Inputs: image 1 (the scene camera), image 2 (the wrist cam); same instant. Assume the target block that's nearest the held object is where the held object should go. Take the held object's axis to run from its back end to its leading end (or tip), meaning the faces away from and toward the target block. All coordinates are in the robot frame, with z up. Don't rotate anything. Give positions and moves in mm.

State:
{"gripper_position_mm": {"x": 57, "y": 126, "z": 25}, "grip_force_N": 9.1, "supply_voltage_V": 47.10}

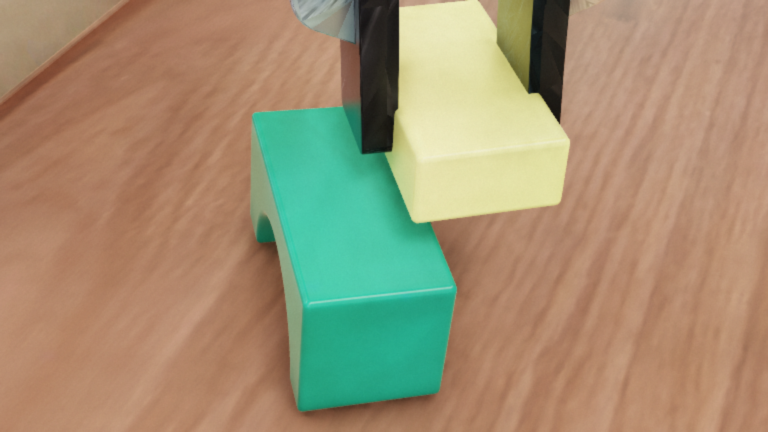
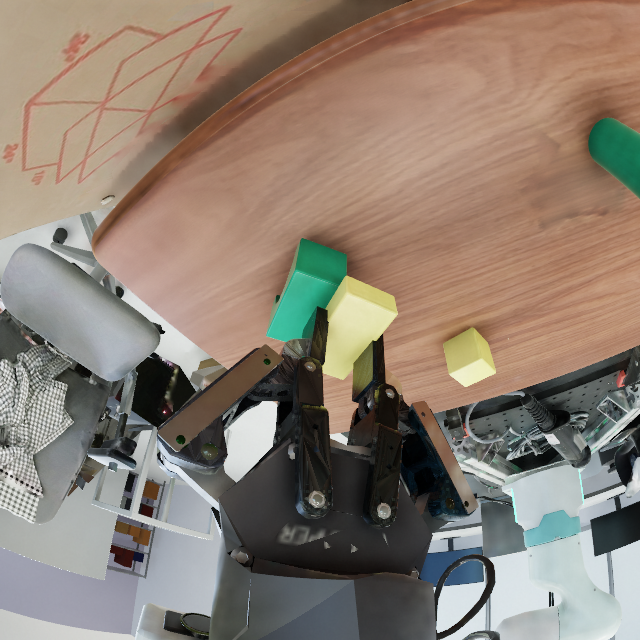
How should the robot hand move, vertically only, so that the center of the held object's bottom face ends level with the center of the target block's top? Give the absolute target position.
{"x": 57, "y": 126, "z": 20}

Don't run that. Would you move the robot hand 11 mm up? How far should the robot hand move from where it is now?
{"x": 0, "y": 0, "z": 11}

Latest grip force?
9.1 N
